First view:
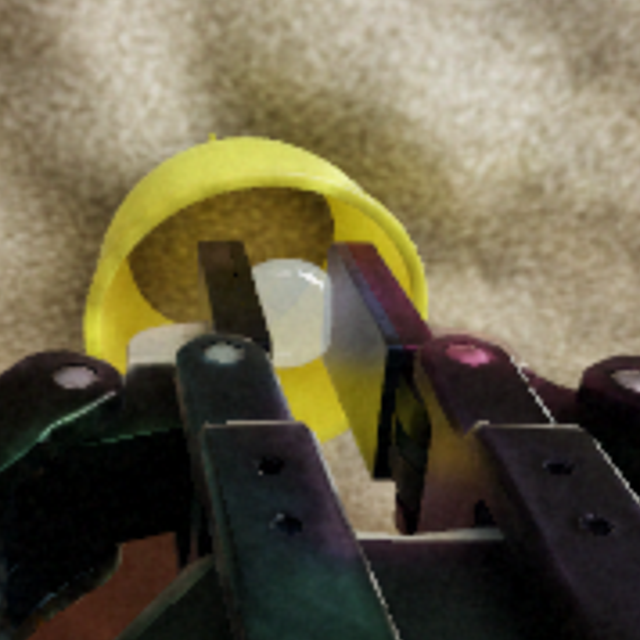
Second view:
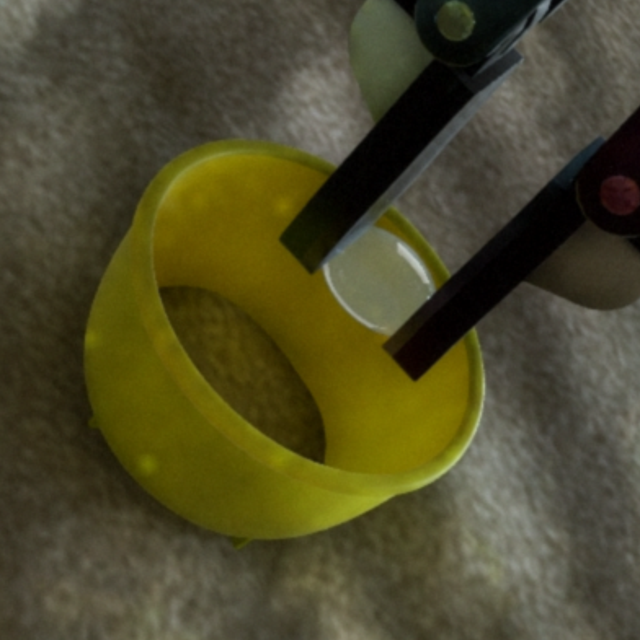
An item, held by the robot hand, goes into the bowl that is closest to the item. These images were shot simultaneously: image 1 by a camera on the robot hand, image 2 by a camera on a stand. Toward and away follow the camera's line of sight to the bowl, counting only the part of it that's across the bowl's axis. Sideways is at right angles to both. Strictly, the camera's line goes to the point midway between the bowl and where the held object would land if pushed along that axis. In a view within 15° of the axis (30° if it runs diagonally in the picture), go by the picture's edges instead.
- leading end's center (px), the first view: (280, 305)
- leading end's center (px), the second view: (365, 293)

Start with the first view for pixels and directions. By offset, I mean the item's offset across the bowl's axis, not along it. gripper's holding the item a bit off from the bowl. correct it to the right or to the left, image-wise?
to the left

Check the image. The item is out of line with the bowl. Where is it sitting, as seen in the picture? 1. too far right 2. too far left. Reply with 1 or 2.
1

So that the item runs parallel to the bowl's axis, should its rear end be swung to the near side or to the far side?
far side

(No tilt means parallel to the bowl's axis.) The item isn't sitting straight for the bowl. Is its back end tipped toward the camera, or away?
Toward
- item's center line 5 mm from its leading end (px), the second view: (387, 272)
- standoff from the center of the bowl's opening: 2.5 mm
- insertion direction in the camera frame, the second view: [-0.52, 0.49, 0.70]

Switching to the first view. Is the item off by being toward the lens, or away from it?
Toward the lens, 5.0 mm.

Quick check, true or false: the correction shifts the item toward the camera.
False
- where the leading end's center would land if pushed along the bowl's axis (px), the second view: (356, 302)
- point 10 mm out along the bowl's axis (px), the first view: (267, 363)
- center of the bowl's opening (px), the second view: (320, 305)
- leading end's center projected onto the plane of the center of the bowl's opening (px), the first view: (277, 297)
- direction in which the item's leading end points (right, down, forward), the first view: [-0.01, -0.36, 0.93]
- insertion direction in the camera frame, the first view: [-0.04, -0.48, 0.88]
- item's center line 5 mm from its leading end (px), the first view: (285, 317)
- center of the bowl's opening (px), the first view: (256, 329)
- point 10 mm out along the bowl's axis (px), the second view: (359, 267)
